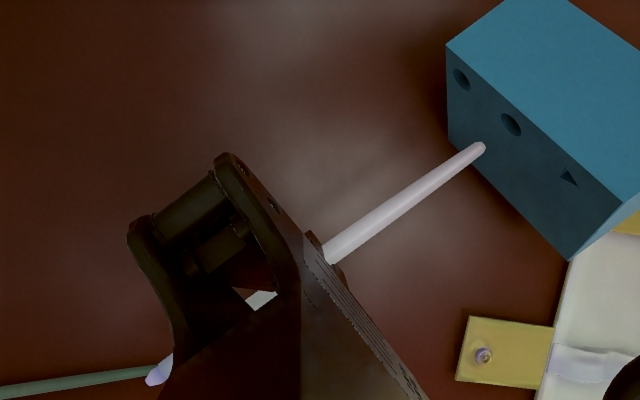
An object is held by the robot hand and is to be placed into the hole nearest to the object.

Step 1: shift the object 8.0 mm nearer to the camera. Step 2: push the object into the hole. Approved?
Not yet. Tilt the object's rear end 6° nearer to the camera, pivoting on its leading end. Then make that move, and push it straight in.
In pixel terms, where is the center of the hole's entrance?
(511, 124)
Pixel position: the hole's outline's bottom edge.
(520, 136)
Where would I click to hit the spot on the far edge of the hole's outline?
(506, 128)
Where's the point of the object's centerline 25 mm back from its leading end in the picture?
(420, 189)
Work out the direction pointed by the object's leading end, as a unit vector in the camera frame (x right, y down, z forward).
[0.80, -0.59, -0.11]
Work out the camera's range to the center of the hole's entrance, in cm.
15.7 cm
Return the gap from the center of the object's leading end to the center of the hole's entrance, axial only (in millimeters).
7.8
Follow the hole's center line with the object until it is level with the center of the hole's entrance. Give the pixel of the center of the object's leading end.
(502, 130)
